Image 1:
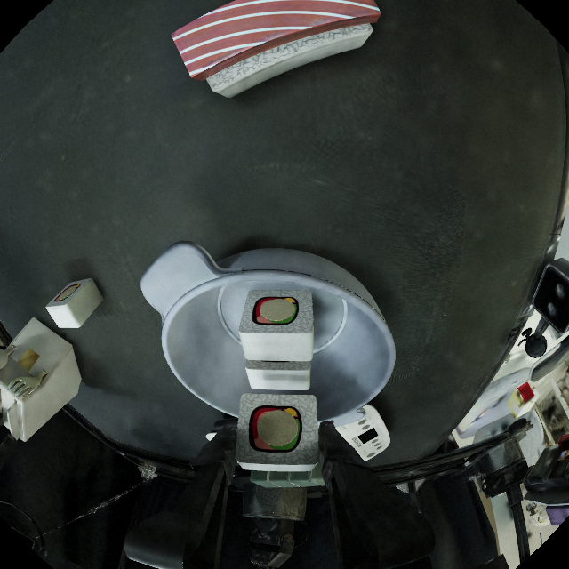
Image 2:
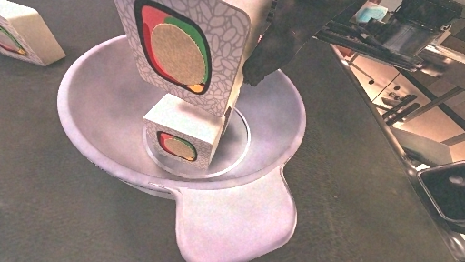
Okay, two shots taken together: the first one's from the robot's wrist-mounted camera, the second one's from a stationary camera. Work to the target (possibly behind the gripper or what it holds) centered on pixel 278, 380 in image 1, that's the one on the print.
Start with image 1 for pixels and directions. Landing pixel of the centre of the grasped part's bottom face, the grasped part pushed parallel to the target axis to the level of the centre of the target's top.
(279, 364)
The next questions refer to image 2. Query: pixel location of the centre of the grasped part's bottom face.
(202, 96)
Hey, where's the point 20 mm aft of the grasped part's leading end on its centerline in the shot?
(205, 66)
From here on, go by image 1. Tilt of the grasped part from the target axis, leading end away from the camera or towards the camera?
Towards
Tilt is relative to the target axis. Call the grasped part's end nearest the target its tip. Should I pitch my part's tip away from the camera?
Yes.
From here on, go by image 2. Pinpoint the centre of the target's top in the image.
(187, 115)
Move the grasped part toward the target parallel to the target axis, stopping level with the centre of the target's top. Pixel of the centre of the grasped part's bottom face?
(202, 99)
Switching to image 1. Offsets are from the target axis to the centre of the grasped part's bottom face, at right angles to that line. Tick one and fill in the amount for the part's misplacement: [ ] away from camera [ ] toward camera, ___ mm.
Toward camera, 15.8 mm
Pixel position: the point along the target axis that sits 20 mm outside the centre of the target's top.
(276, 410)
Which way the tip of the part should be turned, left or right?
It should be turned to the right.
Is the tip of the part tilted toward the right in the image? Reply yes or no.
no
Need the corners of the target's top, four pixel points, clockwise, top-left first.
(246, 369), (309, 370), (309, 390), (251, 389)
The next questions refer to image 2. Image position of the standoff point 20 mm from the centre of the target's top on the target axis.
(187, 83)
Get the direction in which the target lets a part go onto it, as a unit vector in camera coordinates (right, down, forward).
[-0.22, 0.59, 0.77]
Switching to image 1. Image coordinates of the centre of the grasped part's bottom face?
(278, 367)
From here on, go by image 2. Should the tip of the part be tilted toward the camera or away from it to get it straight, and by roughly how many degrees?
Toward the camera, 6°
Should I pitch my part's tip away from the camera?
No.
